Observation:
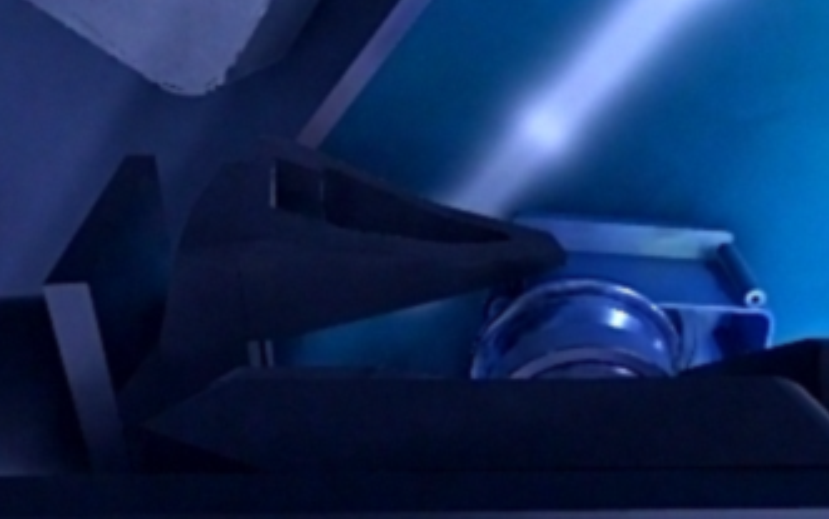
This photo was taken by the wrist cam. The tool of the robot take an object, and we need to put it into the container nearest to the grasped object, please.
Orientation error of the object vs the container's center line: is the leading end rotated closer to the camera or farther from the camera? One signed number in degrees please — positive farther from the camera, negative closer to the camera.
-0.3
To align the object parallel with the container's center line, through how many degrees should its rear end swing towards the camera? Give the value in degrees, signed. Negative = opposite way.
0.3
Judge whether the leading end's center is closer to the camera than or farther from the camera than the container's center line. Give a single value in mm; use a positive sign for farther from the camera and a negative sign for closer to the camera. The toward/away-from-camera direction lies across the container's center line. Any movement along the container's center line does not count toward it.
-19.5
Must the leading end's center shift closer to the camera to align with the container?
no
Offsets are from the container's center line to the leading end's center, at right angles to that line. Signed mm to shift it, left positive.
-10.3 mm
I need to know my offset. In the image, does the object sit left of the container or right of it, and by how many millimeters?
Left of it, 10.3 mm
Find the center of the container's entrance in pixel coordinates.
(620, 392)
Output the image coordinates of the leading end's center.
(576, 366)
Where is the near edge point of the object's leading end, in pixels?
(561, 276)
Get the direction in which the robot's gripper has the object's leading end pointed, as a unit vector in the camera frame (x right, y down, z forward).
[-0.07, -0.44, 0.89]
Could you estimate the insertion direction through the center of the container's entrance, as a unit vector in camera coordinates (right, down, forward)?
[-0.07, -0.44, 0.90]
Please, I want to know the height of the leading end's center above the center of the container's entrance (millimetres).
11.7 mm
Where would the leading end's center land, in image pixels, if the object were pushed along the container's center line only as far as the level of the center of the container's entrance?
(574, 340)
